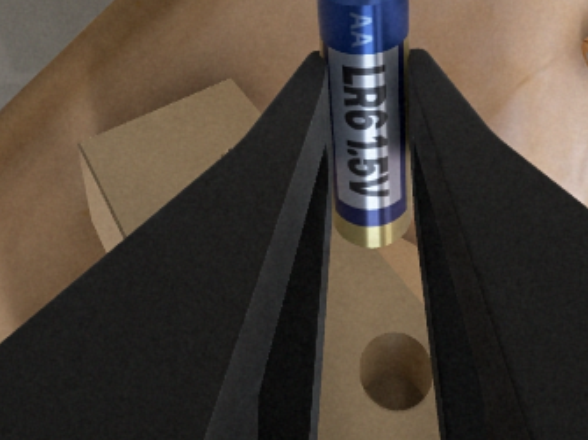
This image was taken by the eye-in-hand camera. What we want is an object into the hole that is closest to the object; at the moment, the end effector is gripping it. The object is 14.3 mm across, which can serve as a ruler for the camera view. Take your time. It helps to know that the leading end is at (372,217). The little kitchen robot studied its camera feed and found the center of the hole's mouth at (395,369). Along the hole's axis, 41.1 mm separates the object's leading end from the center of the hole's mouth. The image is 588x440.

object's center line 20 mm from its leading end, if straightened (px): (376,133)
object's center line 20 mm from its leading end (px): (368,131)
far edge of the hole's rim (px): (397,332)
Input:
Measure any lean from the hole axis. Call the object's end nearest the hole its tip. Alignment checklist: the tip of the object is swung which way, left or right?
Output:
right
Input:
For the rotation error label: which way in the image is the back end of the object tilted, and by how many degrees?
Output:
Left, 4°
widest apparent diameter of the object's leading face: 79 px
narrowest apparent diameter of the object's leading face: 66 px
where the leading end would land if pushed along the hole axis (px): (365,359)
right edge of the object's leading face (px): (412,219)
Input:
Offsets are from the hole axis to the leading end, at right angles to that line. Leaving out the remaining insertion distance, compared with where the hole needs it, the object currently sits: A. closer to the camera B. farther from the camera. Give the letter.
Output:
B
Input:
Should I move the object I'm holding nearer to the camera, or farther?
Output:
I should move it nearer.
